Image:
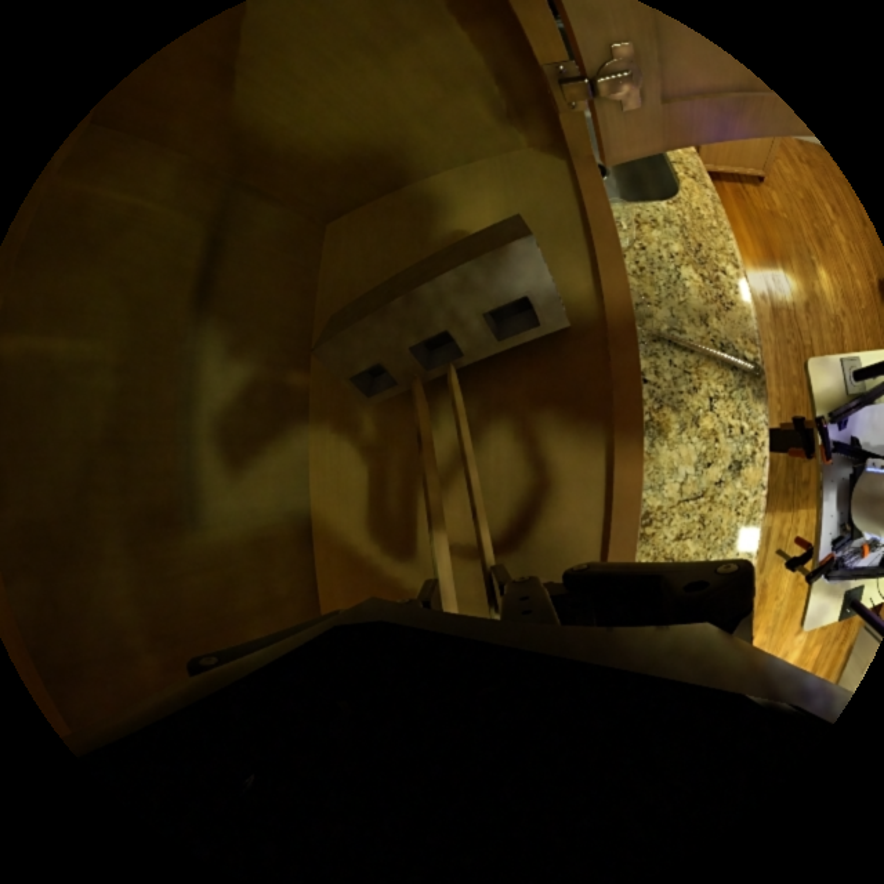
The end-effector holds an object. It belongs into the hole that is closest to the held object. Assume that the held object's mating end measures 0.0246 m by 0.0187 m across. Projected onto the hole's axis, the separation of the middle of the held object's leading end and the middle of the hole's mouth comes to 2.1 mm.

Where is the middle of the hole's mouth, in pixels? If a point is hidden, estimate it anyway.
[436, 351]
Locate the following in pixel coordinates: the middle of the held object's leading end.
[433, 371]
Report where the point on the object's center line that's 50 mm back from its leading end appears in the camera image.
[445, 446]
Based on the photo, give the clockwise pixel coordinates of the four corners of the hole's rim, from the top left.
[407, 348], [447, 329], [465, 355], [426, 372]
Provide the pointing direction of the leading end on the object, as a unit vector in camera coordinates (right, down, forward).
[-0.14, -0.88, 0.45]
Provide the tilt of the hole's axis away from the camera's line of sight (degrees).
37°
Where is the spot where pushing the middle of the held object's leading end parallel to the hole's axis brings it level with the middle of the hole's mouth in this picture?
[433, 369]
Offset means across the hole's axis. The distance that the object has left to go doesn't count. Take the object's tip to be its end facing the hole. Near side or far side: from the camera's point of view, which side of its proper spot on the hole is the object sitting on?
Far side
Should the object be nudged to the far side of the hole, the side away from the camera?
No
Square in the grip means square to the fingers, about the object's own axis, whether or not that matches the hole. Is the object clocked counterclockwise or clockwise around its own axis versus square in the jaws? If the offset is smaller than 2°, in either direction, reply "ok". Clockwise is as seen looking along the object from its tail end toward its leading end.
Counterclockwise
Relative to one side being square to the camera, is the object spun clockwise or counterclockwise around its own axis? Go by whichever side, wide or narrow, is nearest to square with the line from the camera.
Counterclockwise
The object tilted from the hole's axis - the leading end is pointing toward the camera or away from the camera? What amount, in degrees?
Toward, 9°
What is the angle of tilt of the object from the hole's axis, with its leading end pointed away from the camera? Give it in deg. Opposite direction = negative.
-9
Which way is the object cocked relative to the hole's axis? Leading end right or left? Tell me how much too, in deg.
Left, 12°
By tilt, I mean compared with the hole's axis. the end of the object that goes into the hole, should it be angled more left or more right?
right
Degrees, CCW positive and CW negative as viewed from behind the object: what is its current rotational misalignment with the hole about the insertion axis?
-9°
